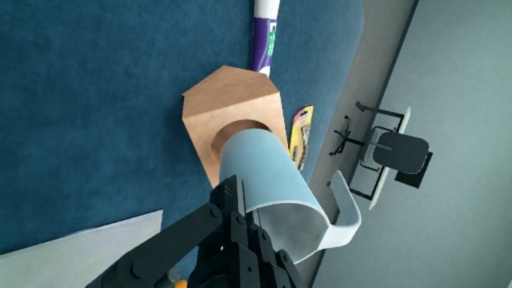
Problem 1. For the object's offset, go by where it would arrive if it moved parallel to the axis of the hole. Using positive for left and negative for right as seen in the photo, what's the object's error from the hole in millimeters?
-6.1 mm

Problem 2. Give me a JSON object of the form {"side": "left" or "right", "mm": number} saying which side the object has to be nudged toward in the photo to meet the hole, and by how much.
{"side": "left", "mm": 6.1}

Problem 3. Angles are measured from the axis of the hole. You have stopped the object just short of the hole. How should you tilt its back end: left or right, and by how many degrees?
Right, 2.1°
